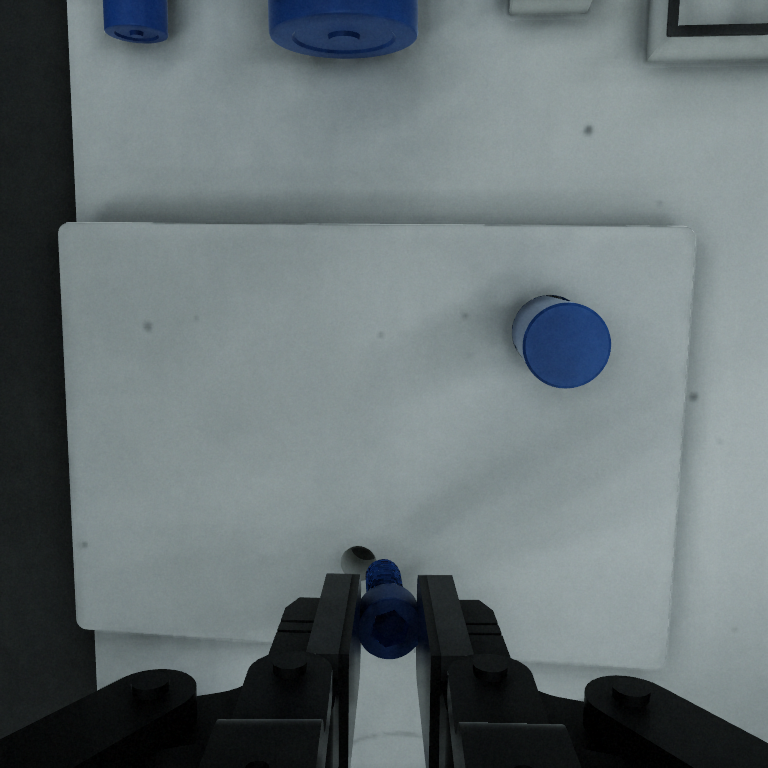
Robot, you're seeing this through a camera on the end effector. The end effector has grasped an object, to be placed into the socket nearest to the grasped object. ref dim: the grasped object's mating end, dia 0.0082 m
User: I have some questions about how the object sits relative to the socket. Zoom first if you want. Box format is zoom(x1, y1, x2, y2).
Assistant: zoom(310, 500, 460, 650)
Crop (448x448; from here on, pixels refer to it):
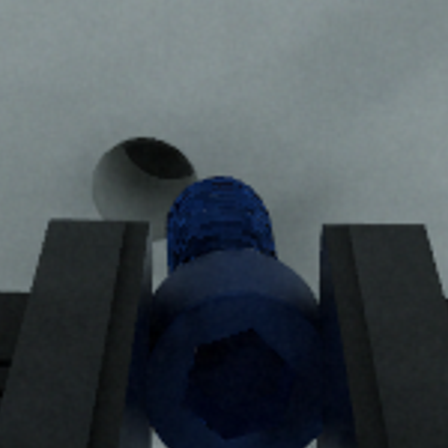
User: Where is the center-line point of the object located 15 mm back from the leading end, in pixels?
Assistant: (228, 307)
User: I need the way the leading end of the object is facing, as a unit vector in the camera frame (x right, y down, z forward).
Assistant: [-0.05, -0.13, 0.99]
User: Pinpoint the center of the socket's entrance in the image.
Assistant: (145, 190)
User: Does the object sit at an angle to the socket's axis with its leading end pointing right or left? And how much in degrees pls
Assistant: 9° left
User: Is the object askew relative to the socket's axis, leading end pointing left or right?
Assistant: left
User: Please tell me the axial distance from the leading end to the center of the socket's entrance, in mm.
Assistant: 13
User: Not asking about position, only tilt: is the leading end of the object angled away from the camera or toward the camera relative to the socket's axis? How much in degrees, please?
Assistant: 4° away
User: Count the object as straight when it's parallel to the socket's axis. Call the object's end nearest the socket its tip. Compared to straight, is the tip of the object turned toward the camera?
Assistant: No
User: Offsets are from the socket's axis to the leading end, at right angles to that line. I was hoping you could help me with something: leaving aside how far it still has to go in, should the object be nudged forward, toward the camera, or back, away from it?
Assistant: back
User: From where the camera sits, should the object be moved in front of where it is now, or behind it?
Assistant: behind
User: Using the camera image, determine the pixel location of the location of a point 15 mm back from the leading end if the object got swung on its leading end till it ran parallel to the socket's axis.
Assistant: (193, 309)
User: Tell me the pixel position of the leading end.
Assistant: (218, 226)
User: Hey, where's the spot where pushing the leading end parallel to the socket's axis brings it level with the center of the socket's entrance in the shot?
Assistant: (236, 166)
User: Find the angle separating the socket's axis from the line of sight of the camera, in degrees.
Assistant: 23
